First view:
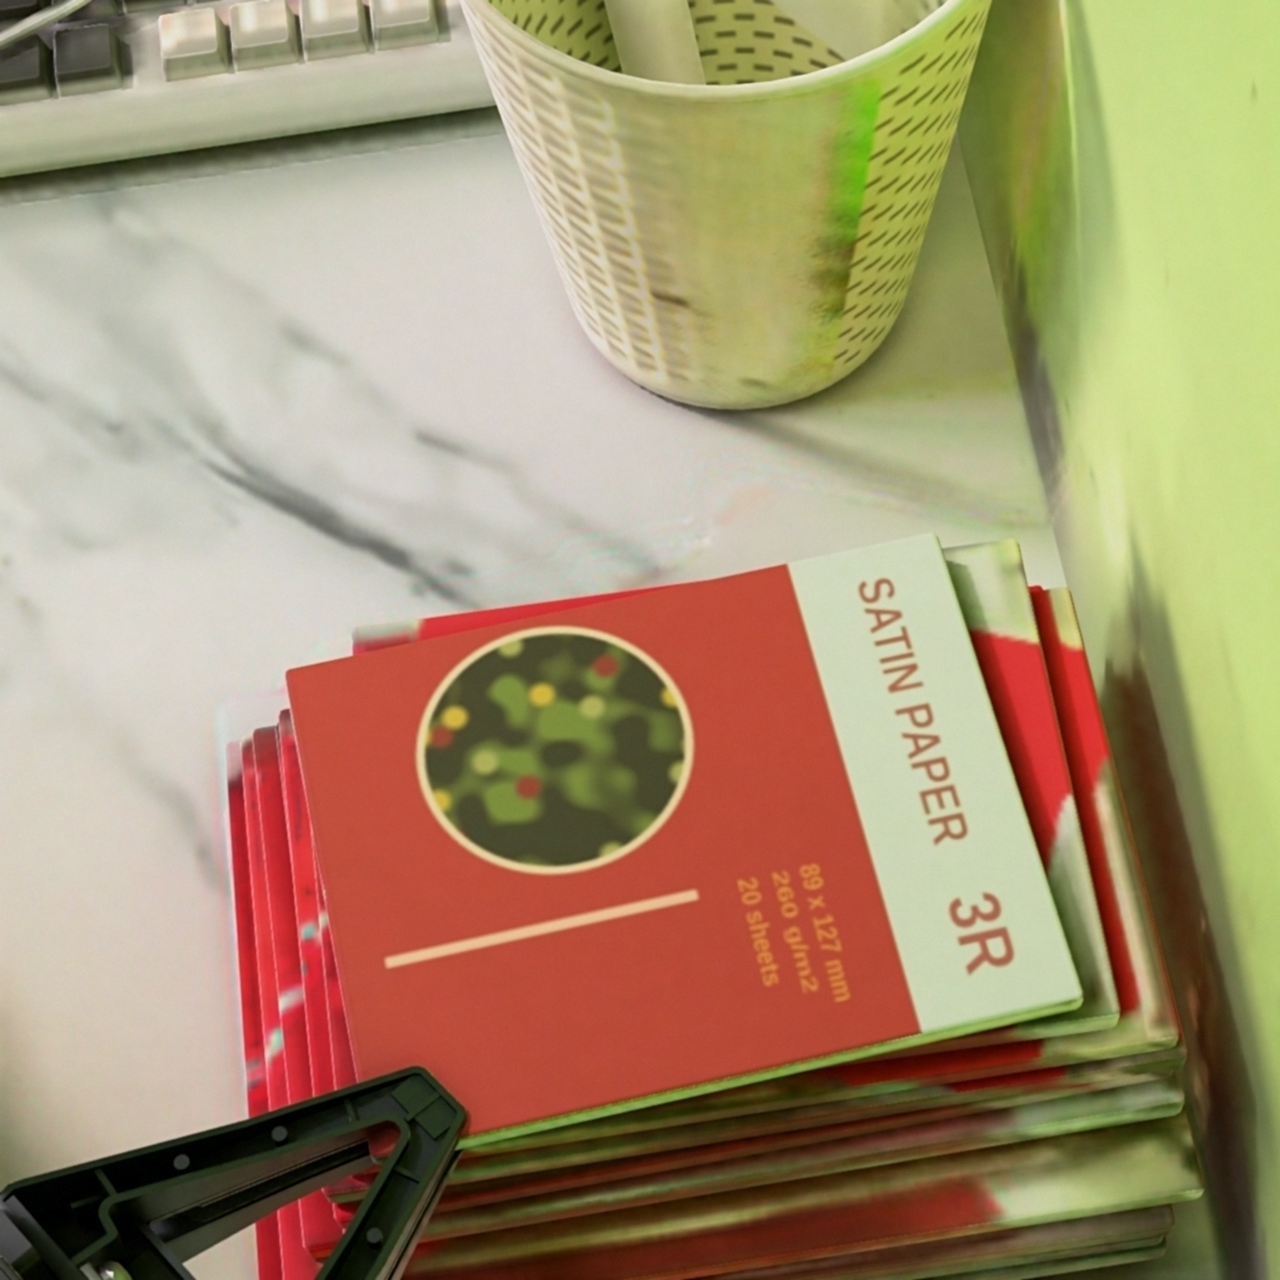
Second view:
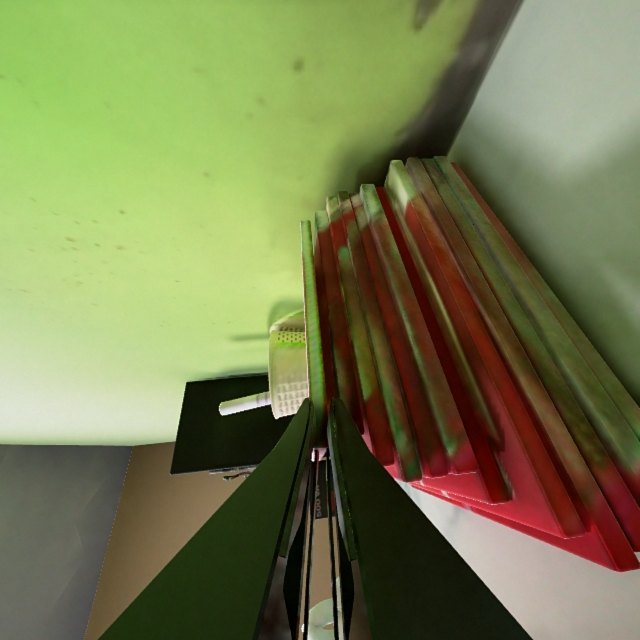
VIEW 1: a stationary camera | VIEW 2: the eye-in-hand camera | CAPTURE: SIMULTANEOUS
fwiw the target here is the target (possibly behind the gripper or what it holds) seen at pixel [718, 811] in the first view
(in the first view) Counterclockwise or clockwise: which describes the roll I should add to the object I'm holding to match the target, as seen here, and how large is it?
Clockwise, 5.6°.

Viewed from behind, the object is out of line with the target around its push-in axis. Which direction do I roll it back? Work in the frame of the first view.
Clockwise

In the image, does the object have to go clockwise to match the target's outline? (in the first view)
Yes.

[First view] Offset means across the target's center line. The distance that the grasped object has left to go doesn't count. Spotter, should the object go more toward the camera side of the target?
No

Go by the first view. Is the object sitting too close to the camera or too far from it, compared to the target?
Too close

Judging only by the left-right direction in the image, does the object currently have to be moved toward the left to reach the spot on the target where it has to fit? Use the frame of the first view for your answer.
No

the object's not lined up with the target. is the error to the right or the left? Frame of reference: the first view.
to the left

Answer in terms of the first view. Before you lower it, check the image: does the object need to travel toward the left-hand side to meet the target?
No
